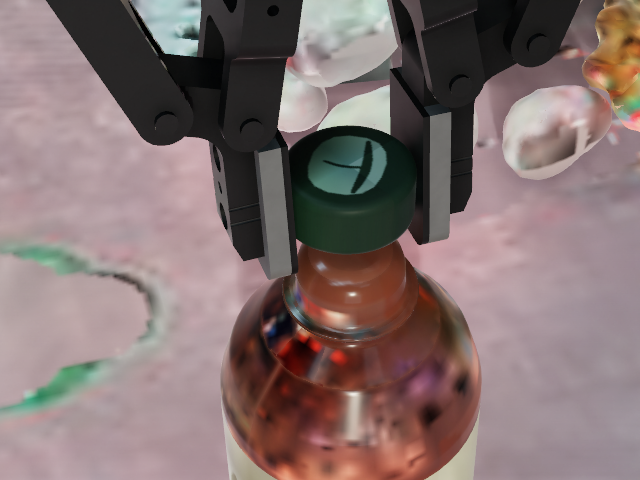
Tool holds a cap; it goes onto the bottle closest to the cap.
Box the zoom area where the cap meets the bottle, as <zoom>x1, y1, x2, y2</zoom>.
<zoom>250, 130, 460, 340</zoom>
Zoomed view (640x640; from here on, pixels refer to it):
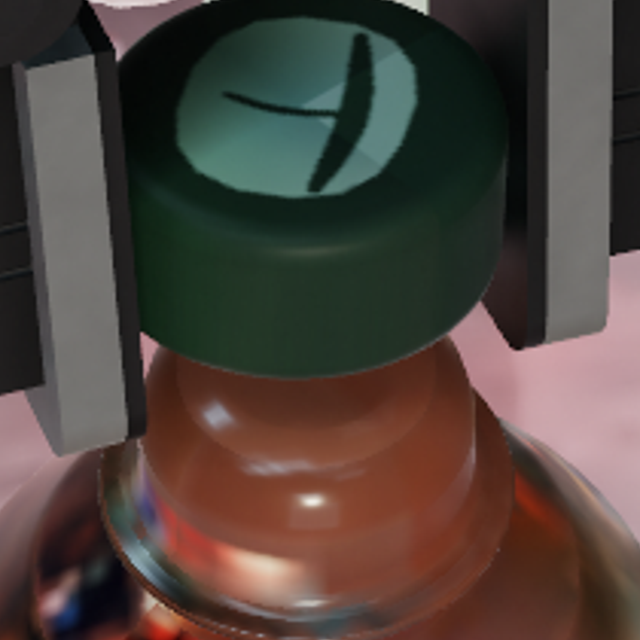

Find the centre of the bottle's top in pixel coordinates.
[308, 361]

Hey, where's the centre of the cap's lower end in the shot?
[294, 252]

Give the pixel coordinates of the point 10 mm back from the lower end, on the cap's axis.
[294, 158]

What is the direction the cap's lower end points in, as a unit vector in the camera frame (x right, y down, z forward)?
[0.01, 0.69, 0.72]

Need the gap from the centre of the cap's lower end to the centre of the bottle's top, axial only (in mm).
6.8

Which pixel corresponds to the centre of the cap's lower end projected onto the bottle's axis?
[309, 301]

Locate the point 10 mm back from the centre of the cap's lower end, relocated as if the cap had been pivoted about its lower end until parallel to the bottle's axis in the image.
[295, 162]

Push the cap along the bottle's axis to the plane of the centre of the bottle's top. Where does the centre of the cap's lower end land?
[293, 312]

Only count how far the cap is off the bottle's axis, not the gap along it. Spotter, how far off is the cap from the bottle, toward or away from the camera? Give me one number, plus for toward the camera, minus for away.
-5.0 mm

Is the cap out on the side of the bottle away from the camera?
Yes

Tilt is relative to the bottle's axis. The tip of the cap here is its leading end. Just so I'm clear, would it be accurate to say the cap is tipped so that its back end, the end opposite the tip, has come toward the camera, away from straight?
No

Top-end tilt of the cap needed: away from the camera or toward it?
The top end needs tilting 2° toward the camera.

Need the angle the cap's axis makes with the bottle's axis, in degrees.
2
